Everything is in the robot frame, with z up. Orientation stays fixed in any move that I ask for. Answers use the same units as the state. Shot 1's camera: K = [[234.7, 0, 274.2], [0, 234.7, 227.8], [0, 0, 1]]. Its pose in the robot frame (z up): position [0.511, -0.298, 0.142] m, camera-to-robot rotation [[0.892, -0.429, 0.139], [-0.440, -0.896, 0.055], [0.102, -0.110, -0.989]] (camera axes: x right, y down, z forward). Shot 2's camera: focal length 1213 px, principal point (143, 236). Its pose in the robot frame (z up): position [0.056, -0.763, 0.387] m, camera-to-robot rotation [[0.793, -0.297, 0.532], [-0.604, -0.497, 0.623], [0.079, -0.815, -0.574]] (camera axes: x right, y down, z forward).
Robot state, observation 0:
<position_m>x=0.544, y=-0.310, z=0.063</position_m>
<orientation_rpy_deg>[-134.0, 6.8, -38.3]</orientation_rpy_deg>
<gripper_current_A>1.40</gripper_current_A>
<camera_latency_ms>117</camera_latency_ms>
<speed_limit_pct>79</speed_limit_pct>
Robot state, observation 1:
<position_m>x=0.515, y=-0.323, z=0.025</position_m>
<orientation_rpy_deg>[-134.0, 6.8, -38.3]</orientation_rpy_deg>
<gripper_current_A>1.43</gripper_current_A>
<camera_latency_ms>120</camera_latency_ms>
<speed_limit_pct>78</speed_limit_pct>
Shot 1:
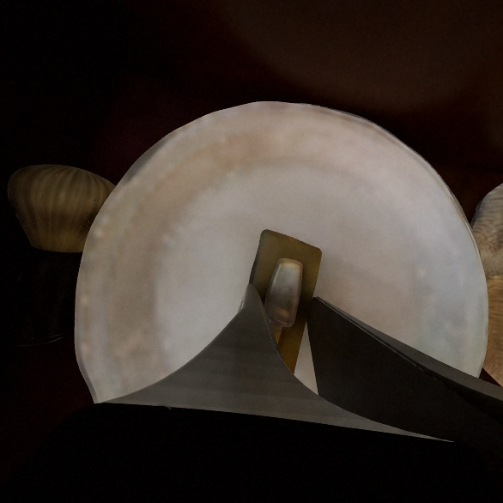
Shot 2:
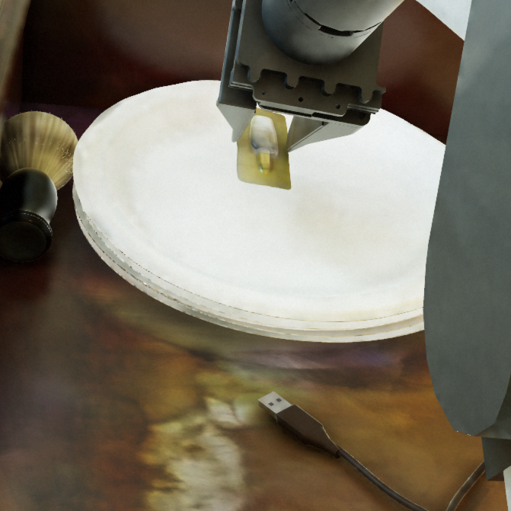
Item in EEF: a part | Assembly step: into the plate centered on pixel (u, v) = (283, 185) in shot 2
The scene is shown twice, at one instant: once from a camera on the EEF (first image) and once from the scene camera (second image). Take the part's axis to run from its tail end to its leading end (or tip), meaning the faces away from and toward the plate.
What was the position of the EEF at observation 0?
x=0.544, y=-0.310, z=0.063
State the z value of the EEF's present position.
0.025 m
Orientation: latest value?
[-134.0, 6.8, -38.3]
